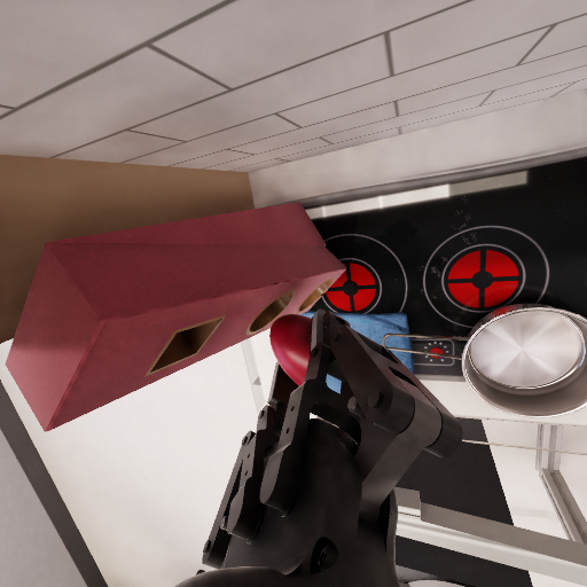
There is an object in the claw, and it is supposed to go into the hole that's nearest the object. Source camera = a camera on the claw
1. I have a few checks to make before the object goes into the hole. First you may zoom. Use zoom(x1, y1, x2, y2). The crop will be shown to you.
zoom(210, 260, 340, 390)
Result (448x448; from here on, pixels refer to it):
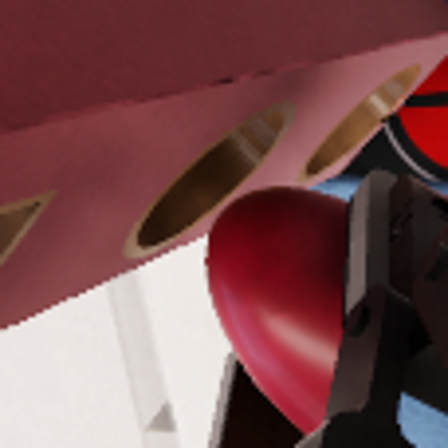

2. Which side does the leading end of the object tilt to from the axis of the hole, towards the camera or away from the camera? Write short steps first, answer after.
If it were straight, the object would be seen about 78° from end-on
It's seen about 86° from end-on
Its rear end leans 86 - 78 = 8° away from the camera, so its leading end points towards the camera
Answer: Towards

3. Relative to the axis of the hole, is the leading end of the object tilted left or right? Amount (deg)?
Left, 6 degrees

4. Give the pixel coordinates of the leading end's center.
(222, 210)

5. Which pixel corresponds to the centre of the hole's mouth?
(212, 181)

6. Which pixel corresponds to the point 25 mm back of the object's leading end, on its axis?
(324, 302)

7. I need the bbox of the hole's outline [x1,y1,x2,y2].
[136, 111, 284, 248]

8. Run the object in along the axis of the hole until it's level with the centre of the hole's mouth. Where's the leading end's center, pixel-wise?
(193, 177)

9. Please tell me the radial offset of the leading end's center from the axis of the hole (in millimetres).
12.4 mm
